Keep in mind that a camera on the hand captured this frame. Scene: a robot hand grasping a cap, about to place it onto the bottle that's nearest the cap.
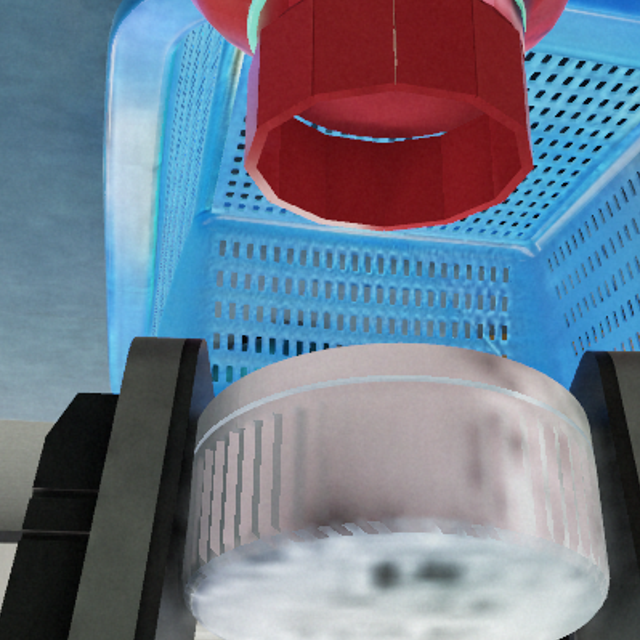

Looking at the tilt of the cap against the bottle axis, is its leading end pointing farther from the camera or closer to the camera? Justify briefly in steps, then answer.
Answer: If it were straight, the cap would be seen about 77° from end-on
It's seen about 63° from end-on
Its back end leans 77 - 63 = 14° closer to the camera, so its leading end points farther from the camera
Answer: farther

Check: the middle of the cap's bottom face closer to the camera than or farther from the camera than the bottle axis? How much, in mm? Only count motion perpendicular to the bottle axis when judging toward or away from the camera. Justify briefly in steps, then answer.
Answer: Leading end at [391, 451], bottle at [389, 167]
Gap along the axis ≈ 35.0 mm
Pushed straight on, it lands at [386, 154]
Its miss has a component of 13.9 px closer to the camera
Scale that way ≈ 4.35 px/mm
Offset = 13.9 / 4.35 = 3.2 mm
Answer: 3.2 mm closer

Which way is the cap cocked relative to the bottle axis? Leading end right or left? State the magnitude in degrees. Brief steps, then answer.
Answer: Leading end at [391, 451]
10 mm back along its center line: [393, 544]
If it were straight, that would be at [393, 550]
The difference has a component of 0.6 px right
At about 10.26 px/mm, that's 0.6 / 10.26 = 0.1 mm
Its back end leans asin(0.1 / 10) = 1° that way, so its leading end points left
Answer: 1° left
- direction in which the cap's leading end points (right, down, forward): [-0.01, -0.81, 0.58]
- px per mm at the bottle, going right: 8.4
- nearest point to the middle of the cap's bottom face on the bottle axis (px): [394, 458]
